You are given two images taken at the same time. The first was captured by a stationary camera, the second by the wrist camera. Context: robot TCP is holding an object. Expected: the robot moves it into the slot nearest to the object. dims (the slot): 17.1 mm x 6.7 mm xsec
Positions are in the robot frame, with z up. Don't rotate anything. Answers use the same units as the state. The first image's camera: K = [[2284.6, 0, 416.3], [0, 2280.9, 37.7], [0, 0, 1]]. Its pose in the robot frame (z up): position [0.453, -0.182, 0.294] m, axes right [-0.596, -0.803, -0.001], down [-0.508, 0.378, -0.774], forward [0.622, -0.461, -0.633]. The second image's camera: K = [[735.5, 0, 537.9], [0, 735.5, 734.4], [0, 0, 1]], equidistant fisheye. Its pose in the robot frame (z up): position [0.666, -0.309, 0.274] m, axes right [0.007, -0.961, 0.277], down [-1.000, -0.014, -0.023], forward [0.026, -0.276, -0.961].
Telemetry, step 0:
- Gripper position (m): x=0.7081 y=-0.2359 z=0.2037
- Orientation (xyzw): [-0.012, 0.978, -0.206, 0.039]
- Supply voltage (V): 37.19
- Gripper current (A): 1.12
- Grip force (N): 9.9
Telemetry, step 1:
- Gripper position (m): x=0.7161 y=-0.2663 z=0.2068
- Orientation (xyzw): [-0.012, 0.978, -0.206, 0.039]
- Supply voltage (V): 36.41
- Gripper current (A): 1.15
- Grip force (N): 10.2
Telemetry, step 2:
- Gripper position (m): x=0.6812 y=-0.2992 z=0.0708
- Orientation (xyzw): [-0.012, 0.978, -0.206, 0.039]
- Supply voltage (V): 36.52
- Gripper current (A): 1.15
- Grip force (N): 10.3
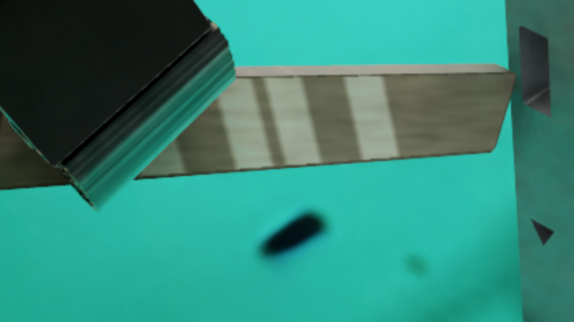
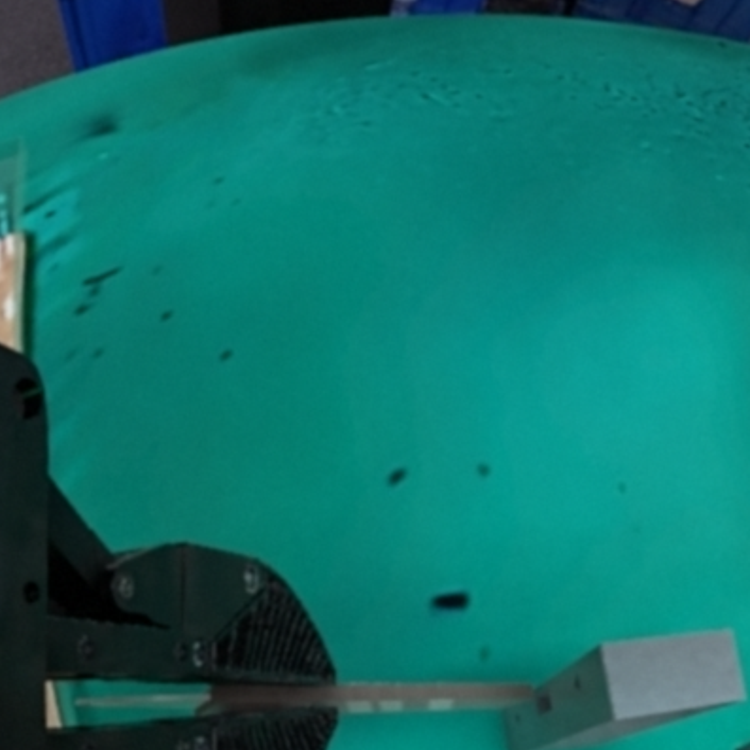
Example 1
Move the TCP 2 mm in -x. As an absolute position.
x=0.6792 y=-0.2992 z=0.0708
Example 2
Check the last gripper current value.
1.15 A
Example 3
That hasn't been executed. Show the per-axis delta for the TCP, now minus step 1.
x=-0.0349 y=-0.0329 z=-0.1360
